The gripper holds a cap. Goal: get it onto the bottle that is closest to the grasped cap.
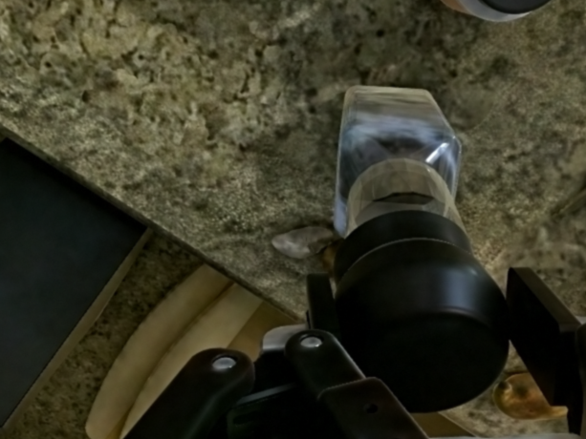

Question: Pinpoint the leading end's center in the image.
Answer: (402, 266)
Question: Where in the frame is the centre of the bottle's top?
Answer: (405, 250)
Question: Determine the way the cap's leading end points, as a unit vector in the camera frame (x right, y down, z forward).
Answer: [-0.02, -0.54, 0.84]
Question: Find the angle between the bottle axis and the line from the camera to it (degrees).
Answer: 27.7
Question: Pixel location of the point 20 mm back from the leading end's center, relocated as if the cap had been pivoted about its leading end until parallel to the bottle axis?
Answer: (407, 298)
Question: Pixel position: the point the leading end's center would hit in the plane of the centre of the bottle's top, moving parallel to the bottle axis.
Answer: (400, 251)
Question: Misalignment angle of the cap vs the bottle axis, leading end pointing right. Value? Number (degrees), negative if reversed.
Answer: -4.0
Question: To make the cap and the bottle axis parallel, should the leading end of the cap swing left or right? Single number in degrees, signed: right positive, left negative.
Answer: 4.0
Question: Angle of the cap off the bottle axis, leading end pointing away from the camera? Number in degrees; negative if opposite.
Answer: -12.8
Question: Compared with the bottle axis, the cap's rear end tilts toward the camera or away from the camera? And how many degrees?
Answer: 12.8° away
